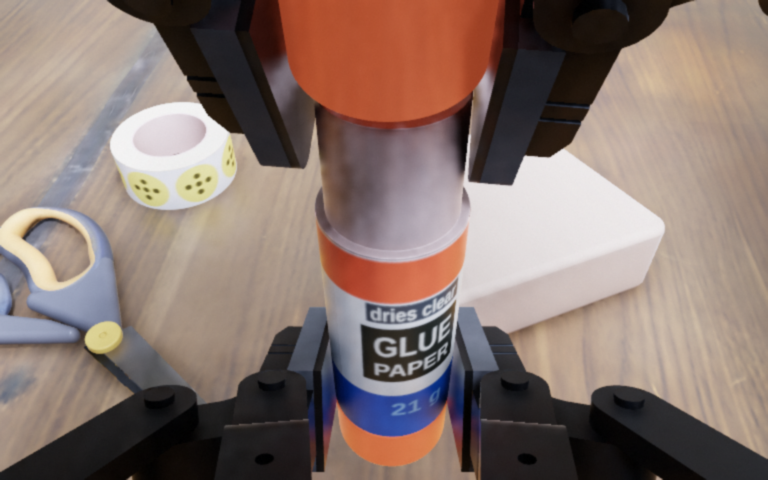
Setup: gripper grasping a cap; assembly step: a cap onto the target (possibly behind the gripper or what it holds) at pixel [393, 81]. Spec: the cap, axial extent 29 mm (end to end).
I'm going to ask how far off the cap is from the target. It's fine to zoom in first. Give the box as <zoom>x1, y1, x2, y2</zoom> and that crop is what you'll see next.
<zoom>220, 0, 560, 340</zoom>
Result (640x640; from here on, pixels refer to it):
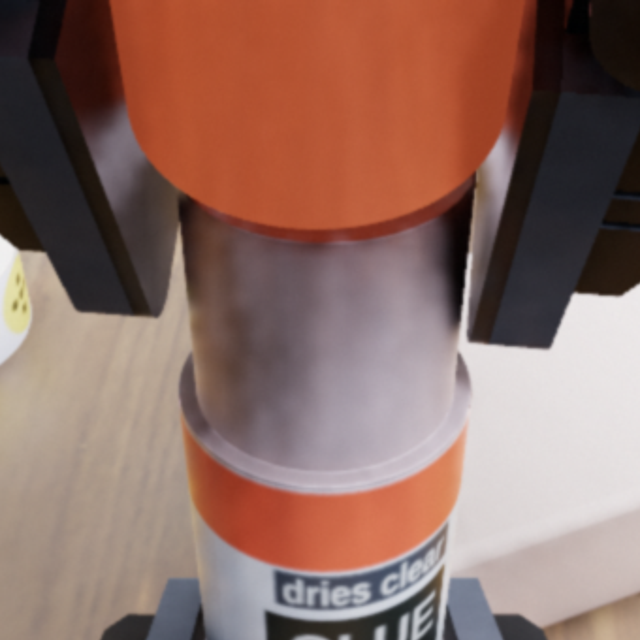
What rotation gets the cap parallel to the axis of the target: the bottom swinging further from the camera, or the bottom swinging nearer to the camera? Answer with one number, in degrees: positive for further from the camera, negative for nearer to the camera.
-12
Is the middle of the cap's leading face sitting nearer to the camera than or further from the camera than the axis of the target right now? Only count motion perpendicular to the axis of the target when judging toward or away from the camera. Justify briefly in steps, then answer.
Bottom at [316, 89], target at [325, 153]
Gap along the axis ≈ 7.9 mm
Pushed straight on, it lands at [317, 184]
Its miss has a component of 31.1 px nearer to the camera
Scale that way ≈ 7.07 px/mm
Offset = 31.1 / 7.07 = 4.4 mm
Final answer: Nearer
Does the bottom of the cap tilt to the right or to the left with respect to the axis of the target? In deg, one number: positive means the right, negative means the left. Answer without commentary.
0
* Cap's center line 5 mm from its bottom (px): [317, 30]
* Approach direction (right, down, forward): [0.01, 0.70, 0.71]
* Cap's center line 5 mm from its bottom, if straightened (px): [316, 22]
